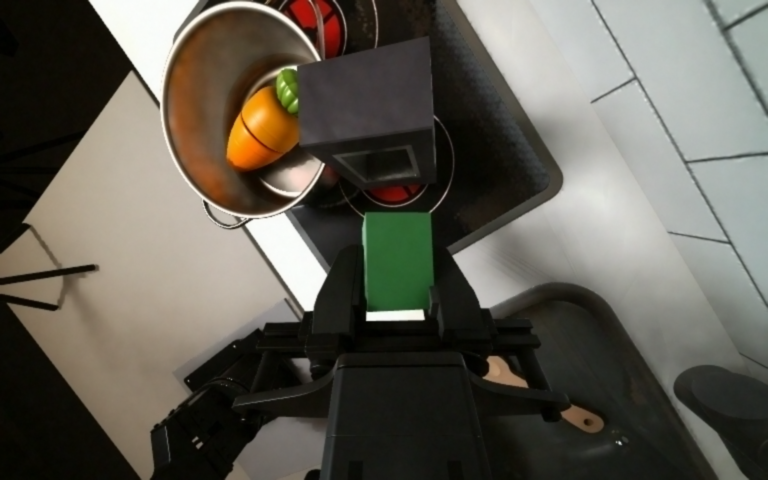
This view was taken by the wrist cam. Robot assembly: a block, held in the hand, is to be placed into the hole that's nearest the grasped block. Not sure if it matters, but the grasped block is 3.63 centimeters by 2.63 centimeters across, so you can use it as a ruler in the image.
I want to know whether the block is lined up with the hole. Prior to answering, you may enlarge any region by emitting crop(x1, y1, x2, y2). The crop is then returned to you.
crop(250, 70, 520, 340)
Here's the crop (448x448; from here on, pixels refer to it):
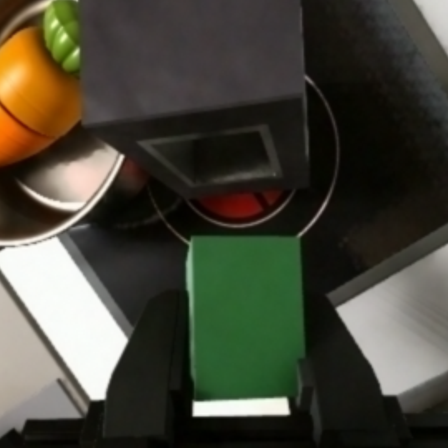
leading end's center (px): [235, 250]
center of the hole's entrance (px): [220, 162]
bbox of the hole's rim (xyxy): [149, 130, 275, 184]
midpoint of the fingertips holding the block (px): [237, 314]
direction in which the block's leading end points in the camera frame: [-0.02, -0.99, 0.11]
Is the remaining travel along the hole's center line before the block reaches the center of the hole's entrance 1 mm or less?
no
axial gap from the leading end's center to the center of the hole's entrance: 25.5 mm
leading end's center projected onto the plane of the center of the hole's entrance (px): [231, 161]
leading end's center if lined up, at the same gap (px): [224, 251]
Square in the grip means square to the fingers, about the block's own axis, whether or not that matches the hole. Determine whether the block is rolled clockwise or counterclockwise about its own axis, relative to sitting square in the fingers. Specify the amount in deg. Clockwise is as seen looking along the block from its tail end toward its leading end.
8° clockwise
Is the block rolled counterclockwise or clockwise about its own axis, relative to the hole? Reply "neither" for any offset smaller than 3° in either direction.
clockwise
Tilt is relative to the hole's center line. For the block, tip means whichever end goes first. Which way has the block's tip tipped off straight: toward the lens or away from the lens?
Away from the lens, by 5°.
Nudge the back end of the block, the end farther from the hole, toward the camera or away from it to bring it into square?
Away from it
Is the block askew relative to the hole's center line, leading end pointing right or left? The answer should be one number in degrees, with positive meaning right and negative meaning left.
1
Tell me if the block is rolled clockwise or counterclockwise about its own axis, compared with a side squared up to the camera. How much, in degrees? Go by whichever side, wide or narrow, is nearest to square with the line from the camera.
9° clockwise
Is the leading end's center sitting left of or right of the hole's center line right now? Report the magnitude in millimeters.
3.1 mm right
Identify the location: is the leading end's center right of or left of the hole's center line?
right
